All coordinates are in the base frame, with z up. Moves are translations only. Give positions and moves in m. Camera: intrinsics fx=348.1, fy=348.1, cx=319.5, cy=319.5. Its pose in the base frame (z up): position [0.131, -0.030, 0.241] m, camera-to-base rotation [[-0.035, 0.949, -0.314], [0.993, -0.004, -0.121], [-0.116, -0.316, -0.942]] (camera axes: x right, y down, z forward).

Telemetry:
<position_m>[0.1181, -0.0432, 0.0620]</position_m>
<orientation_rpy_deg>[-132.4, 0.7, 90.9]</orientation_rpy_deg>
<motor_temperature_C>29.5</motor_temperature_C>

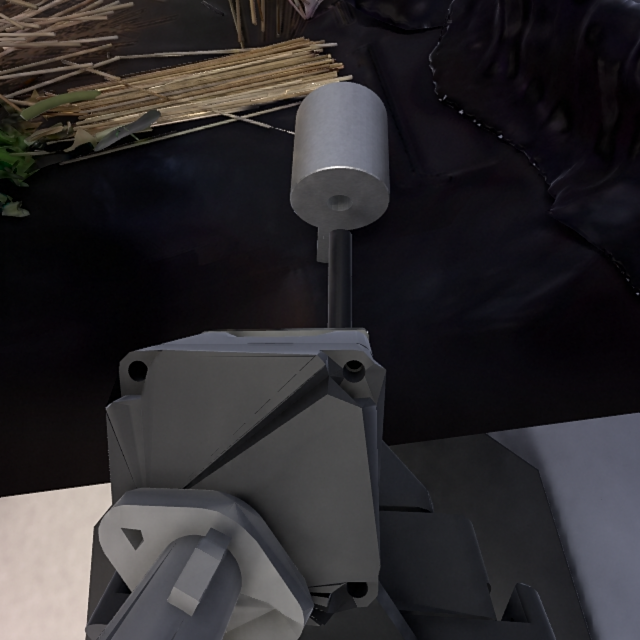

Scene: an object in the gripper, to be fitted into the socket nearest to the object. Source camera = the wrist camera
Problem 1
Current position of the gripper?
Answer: [0.1181, -0.0432, 0.0620]
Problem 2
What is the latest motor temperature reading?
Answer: 29.5 C
